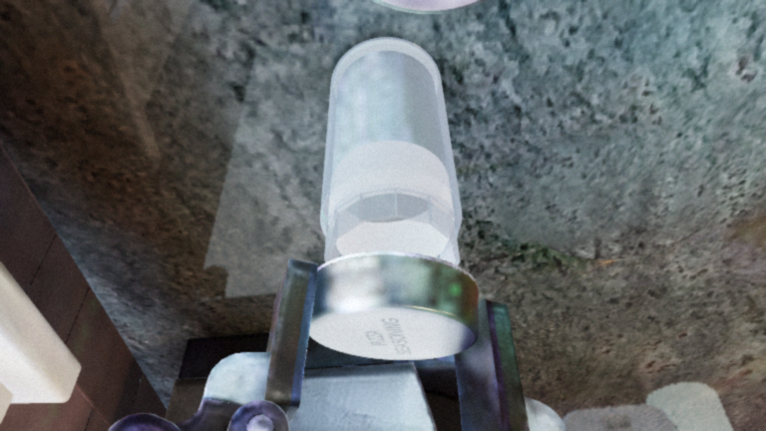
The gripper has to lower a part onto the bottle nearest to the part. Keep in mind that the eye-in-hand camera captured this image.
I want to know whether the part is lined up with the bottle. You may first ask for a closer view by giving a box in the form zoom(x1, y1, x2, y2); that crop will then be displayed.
zoom(270, 140, 540, 410)
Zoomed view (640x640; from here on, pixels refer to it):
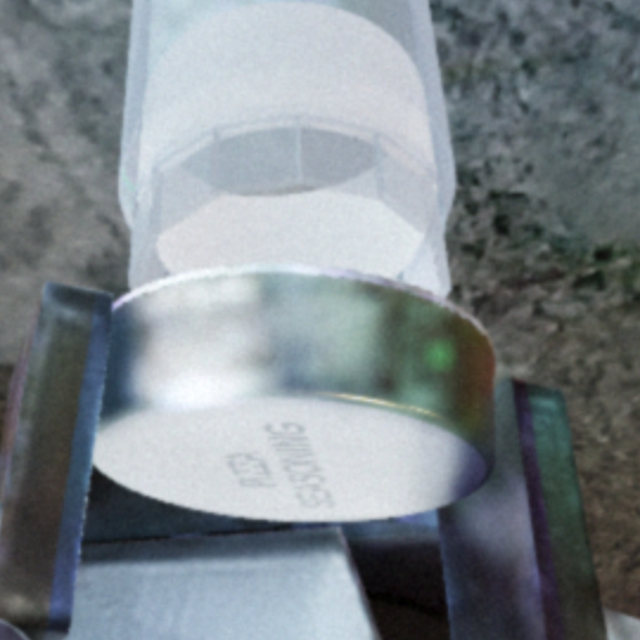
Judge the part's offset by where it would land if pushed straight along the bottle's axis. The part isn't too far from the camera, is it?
No, it isn't.
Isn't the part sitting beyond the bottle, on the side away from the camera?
No
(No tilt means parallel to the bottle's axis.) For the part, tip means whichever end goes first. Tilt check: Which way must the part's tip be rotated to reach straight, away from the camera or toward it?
The tip must be rotated 13° away from the camera.
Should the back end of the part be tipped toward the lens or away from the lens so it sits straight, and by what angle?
Toward the lens, 13°
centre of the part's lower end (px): [294, 348]
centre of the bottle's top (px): [291, 285]
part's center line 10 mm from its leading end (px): [289, 433]
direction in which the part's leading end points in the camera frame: [0.06, -0.87, 0.50]
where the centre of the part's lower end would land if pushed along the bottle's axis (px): [291, 274]
